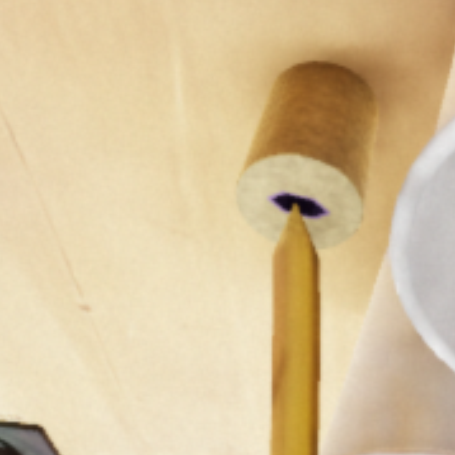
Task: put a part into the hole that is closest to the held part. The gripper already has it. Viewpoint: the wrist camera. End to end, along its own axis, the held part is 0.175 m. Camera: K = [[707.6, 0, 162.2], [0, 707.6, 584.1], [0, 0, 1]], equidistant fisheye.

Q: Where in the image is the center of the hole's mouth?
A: (298, 205)
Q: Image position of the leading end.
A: (295, 204)
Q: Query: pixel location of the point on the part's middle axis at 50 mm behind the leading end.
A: (295, 385)
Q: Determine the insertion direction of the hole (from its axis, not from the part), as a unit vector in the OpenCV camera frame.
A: [0.27, -0.92, 0.28]
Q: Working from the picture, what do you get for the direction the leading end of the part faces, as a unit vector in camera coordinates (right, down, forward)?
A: [0.03, -1.00, -0.09]
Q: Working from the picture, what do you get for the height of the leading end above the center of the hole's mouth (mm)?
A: 3.5 mm
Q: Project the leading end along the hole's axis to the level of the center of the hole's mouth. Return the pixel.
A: (297, 196)
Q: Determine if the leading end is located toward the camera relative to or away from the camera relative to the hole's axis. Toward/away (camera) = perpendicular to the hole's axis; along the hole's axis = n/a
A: toward
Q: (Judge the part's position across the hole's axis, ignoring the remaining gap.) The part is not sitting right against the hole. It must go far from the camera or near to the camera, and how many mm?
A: Far from the camera, by 2.9 mm.
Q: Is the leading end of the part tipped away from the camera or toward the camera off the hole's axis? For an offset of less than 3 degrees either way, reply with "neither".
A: toward
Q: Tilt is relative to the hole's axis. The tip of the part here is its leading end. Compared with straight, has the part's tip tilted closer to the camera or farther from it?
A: Closer to the camera.
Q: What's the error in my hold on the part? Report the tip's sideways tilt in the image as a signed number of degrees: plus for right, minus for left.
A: -13°
